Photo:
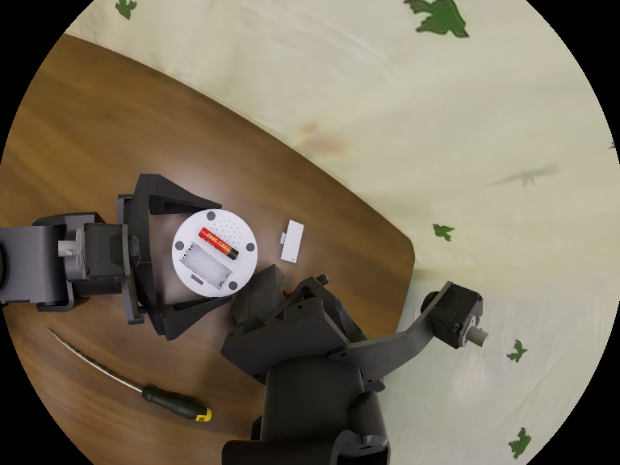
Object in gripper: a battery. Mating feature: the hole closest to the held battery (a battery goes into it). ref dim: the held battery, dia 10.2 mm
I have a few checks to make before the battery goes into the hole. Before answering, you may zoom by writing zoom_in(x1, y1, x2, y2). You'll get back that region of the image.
zoom_in(230, 260, 330, 360)
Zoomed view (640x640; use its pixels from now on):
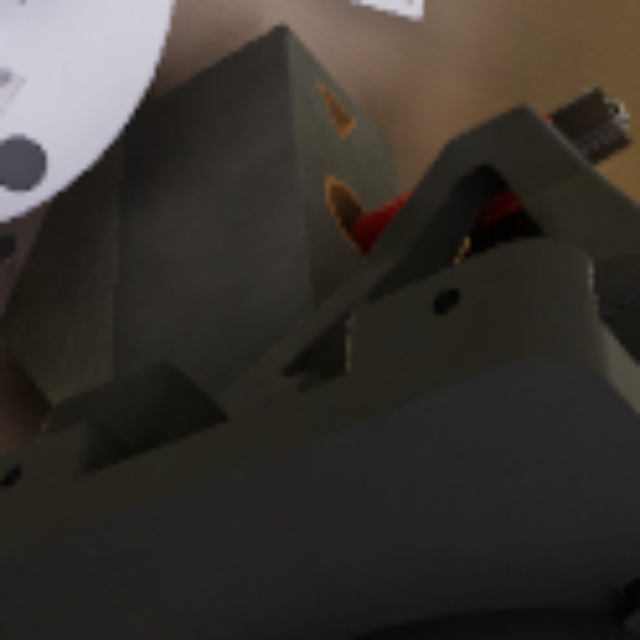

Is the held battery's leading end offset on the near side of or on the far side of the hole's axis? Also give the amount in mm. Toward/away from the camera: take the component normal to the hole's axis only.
Can't tell exactly from this view: somewhere between 8 mm to the near side and 3 mm to the far side. I'd look again from closer, or from another side.

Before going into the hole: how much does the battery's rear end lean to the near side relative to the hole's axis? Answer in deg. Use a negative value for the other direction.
1

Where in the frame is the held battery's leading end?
[370, 250]

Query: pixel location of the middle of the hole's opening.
[352, 218]

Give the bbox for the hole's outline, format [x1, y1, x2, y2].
[330, 183, 374, 253]

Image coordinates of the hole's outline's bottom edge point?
[372, 252]

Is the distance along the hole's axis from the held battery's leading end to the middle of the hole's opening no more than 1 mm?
Yes

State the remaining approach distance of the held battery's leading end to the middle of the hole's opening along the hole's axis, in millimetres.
0 mm

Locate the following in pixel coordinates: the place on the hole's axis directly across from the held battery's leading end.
[354, 217]

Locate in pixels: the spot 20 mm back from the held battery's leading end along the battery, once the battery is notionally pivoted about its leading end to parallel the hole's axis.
[482, 189]

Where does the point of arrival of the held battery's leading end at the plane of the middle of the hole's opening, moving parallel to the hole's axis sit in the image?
[367, 251]
